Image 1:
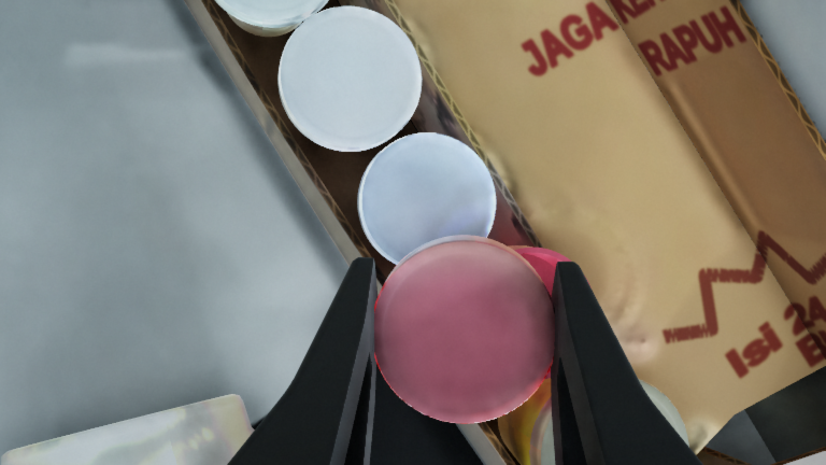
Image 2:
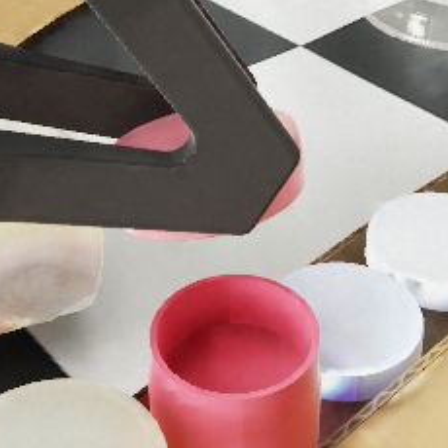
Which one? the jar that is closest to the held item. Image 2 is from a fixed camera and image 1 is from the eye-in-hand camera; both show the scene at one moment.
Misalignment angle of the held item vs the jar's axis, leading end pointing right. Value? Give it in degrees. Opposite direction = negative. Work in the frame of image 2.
9
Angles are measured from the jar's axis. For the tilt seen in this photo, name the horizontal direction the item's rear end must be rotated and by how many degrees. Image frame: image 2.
Right, 9°
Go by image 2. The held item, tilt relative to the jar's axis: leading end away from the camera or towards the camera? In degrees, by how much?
Towards, 12°
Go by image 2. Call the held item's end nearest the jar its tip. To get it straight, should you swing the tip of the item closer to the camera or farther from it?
farther
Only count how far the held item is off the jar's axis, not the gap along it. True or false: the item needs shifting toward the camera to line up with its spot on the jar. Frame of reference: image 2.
True
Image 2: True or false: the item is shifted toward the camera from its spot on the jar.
False
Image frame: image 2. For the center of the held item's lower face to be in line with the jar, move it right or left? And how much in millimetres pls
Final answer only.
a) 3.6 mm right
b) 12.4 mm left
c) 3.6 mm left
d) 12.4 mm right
a
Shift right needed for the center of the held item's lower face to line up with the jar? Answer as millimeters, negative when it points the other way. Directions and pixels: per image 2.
3.6
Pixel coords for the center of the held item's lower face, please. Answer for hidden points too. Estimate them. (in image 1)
(463, 323)
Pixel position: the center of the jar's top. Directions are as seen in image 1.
(533, 313)
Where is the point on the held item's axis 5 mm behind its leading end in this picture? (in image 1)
(463, 328)
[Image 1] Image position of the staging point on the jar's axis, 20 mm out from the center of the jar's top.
(569, 319)
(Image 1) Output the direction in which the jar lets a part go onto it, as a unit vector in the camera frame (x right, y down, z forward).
[-0.18, 0.04, 0.98]
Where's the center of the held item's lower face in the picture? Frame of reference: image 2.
(209, 192)
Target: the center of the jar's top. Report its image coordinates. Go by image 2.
(235, 331)
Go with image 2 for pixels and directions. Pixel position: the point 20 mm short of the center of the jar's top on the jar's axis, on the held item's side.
(234, 222)
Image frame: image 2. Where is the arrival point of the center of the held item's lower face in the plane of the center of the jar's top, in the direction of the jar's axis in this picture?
(210, 258)
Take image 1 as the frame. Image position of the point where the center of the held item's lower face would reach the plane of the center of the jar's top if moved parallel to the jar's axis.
(447, 319)
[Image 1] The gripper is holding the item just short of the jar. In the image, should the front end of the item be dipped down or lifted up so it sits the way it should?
down
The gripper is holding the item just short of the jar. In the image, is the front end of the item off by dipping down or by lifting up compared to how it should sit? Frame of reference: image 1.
up
